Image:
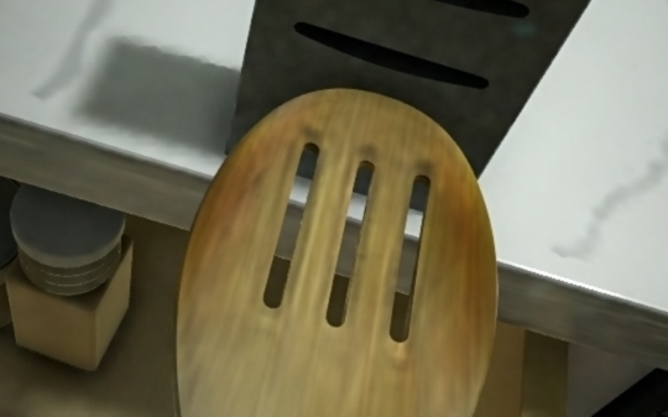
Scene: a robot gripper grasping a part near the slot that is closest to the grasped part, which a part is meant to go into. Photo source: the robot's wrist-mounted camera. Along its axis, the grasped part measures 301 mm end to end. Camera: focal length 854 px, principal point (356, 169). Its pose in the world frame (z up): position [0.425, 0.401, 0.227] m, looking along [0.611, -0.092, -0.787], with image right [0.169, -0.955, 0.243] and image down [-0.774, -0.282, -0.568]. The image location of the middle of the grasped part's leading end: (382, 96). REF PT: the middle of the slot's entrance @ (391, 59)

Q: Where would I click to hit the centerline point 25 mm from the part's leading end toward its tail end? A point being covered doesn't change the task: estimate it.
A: (364, 183)
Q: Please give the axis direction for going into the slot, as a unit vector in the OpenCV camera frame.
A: [0.17, -0.77, 0.61]
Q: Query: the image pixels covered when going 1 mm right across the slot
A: 4.4
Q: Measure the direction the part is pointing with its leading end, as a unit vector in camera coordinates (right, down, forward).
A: [0.17, -0.78, 0.60]
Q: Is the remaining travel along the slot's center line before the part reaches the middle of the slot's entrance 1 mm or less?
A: no
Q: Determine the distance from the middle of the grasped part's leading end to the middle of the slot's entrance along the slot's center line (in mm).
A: 8.6
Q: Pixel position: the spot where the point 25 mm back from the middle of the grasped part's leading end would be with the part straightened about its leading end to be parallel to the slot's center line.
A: (364, 182)
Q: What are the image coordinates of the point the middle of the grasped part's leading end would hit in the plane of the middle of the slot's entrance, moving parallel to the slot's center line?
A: (388, 69)
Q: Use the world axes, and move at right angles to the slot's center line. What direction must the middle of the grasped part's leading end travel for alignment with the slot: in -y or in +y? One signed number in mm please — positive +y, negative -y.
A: 0.3
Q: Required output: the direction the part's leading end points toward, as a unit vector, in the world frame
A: [1.00, 0.00, 0.01]
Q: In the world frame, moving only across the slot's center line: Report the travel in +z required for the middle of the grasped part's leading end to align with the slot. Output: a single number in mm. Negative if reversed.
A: 3.5
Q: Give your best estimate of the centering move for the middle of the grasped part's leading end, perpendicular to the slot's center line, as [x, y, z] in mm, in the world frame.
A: [0.0, 0.3, 3.5]
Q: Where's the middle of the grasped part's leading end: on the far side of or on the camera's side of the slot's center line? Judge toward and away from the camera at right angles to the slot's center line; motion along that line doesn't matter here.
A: far side
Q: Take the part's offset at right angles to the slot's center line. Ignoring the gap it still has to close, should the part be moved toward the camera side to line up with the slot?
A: Yes
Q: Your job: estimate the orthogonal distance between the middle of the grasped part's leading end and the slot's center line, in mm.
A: 3.5
